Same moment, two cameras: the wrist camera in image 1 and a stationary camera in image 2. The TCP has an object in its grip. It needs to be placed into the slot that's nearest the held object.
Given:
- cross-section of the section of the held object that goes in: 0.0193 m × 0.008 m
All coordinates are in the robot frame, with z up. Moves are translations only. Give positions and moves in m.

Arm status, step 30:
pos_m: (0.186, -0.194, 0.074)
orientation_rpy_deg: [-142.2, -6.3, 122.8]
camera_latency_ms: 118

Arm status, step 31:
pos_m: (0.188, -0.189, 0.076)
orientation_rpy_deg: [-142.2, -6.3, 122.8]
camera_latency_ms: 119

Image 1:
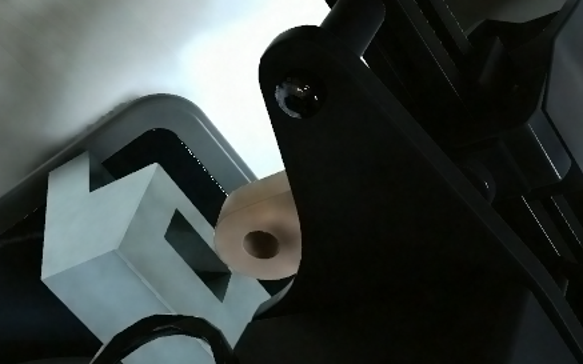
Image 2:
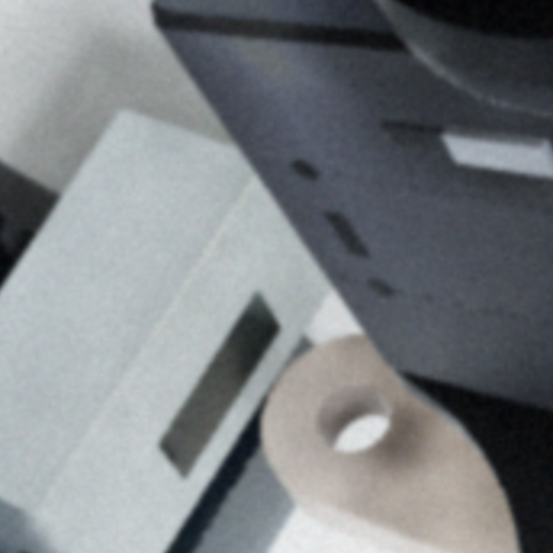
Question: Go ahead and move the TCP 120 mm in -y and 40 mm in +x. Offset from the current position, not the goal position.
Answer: (0.040, -0.120, 0.000)
